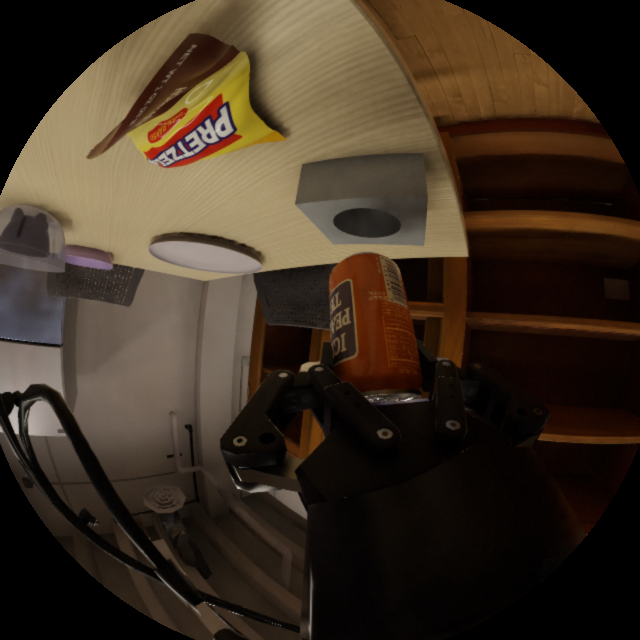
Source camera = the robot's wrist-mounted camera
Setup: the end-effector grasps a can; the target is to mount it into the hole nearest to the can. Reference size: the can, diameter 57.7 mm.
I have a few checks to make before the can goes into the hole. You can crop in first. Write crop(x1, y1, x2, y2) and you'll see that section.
crop(210, 160, 490, 440)
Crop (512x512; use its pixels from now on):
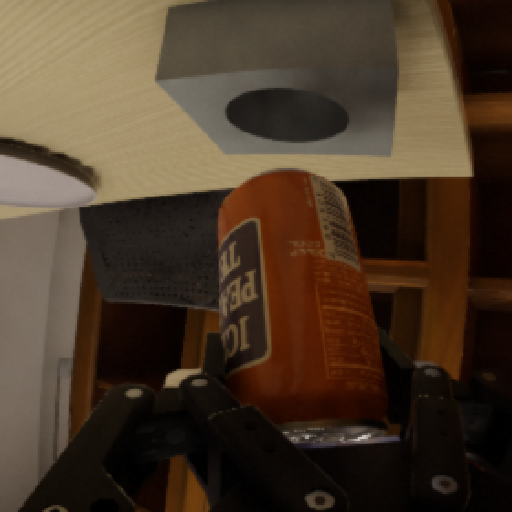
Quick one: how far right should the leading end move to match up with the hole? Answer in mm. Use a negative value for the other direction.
0
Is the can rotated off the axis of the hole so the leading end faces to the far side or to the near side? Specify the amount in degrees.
far side, 27°
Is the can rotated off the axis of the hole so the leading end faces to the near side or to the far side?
far side
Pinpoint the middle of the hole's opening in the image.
[287, 118]
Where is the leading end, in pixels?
[281, 204]
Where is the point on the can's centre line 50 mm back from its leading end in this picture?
[294, 302]
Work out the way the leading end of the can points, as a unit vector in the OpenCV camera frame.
[0.00, -0.87, 0.50]
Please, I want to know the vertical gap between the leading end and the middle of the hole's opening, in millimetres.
42 mm
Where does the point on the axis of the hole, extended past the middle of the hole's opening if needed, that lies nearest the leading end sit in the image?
[281, 203]
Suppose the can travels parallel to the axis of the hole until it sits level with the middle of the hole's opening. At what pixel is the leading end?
[287, 119]
